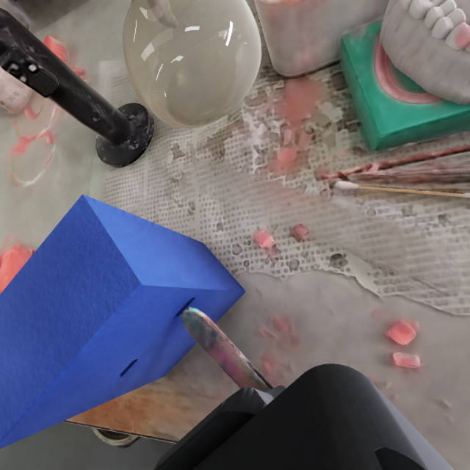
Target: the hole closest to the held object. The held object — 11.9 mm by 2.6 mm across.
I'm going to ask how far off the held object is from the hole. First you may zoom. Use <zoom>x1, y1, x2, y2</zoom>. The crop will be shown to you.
<zoom>140, 280, 270, 410</zoom>
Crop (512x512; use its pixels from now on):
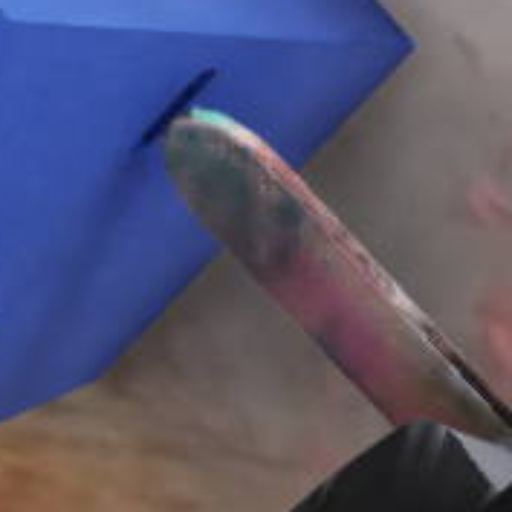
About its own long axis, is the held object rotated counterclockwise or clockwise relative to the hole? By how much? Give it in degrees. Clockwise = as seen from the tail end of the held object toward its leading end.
14 degrees counterclockwise
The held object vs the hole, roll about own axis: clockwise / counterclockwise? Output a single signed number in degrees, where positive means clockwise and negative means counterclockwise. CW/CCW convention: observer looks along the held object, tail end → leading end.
-14
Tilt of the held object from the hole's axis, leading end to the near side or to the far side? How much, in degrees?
21 degrees to the near side
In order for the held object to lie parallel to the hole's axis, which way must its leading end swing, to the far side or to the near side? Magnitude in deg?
21 degrees to the far side
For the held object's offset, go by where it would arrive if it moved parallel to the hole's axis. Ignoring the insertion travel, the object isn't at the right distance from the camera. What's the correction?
Move it farther from the camera.
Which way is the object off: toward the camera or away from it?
Toward the camera, 2.5 mm.
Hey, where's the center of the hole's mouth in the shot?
(172, 111)
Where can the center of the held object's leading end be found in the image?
(173, 118)
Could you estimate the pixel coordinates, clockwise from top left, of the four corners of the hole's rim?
(202, 69), (219, 70), (143, 151), (125, 153)
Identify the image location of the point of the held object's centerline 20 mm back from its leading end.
(302, 258)
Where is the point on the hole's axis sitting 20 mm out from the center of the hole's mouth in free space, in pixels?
(281, 264)
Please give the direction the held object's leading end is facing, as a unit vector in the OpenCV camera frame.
[-0.69, -0.72, 0.06]
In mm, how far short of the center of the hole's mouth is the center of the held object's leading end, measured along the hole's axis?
1.6 mm
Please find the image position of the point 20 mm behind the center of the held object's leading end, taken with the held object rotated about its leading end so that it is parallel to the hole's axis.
(285, 276)
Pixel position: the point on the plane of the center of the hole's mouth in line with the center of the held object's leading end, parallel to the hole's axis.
(165, 106)
